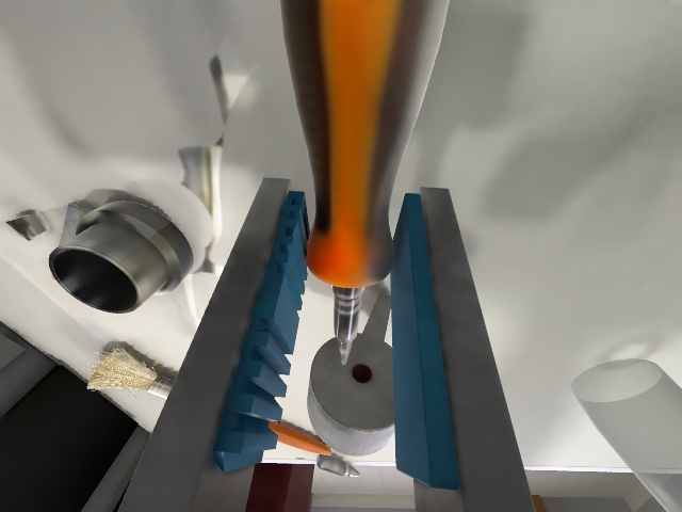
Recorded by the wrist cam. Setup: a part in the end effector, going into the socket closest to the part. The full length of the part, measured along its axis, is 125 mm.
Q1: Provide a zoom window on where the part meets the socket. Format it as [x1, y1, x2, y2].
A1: [290, 290, 400, 400]
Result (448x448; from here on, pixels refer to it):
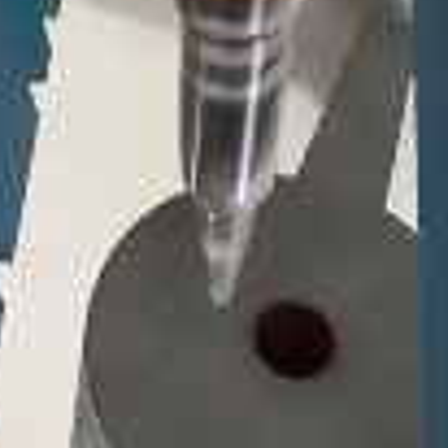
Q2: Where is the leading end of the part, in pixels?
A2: [221, 296]
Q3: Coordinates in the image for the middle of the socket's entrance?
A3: [294, 339]
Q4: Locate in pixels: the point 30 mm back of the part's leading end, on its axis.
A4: [234, 49]
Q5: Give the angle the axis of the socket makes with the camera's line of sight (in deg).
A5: 33.9°
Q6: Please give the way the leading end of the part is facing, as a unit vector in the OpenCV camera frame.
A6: [-0.02, 0.82, 0.56]
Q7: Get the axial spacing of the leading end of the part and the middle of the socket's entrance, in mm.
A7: 5.6 mm
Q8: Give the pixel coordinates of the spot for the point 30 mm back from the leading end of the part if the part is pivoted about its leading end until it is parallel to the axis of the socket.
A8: [279, 50]
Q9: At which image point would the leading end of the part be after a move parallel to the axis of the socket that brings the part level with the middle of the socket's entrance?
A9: [212, 332]
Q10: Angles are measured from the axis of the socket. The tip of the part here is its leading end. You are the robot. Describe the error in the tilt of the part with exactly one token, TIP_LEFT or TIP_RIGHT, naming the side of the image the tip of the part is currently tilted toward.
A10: TIP_RIGHT
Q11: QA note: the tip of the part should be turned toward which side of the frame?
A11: Left
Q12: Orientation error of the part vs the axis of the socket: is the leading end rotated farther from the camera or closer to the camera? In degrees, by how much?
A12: farther, 2.1°
